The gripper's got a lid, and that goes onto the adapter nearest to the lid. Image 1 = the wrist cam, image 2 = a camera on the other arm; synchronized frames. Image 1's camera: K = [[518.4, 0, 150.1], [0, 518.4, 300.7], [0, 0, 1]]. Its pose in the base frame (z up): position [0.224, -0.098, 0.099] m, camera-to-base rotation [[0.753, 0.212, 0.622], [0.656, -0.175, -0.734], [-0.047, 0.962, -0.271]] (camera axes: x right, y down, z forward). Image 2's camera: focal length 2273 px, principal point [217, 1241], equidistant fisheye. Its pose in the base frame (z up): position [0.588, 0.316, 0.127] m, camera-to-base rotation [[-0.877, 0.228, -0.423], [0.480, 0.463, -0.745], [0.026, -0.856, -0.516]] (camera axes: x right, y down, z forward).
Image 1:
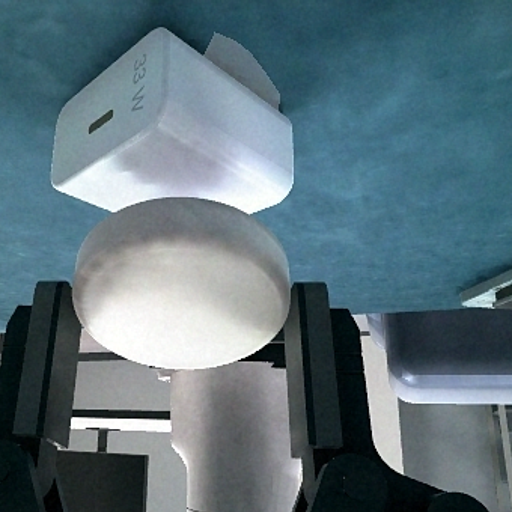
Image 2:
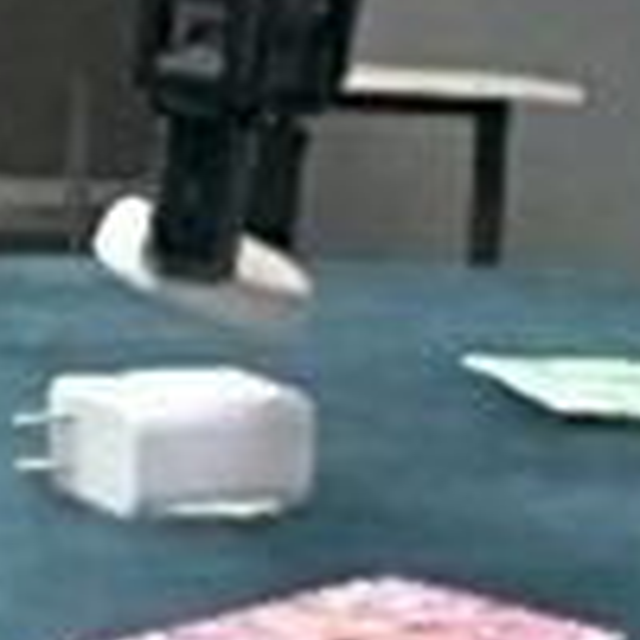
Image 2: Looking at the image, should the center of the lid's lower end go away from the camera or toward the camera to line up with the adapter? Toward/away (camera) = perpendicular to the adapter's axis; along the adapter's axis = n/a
Away
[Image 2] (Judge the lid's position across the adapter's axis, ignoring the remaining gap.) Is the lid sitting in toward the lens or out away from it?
in
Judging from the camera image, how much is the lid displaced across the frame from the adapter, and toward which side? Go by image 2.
3.6 mm toward the right
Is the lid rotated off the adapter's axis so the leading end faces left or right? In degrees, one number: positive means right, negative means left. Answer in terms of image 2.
-23
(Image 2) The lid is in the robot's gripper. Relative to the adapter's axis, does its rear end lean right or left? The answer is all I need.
Right
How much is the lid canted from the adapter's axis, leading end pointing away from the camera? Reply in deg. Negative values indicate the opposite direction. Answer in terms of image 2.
7
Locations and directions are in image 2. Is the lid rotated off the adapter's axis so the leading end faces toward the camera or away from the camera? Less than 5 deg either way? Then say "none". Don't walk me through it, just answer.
Away
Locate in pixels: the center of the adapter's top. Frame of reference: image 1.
[169, 196]
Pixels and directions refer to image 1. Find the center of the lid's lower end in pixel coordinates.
[180, 278]
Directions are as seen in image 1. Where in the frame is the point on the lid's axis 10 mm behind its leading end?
[179, 308]
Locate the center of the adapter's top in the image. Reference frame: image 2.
[180, 386]
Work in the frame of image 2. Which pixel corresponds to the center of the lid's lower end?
[196, 288]
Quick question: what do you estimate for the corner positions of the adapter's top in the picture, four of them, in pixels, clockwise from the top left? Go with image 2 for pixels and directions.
[51, 379], [226, 368], [311, 394], [128, 406]
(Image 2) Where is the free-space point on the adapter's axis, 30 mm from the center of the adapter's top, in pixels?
[182, 271]
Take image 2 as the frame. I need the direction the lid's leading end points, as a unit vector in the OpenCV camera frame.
[-0.41, 0.72, 0.57]
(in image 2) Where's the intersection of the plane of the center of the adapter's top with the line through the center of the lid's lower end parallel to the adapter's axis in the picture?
[194, 389]
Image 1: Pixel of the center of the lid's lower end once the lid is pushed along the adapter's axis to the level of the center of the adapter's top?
[183, 188]
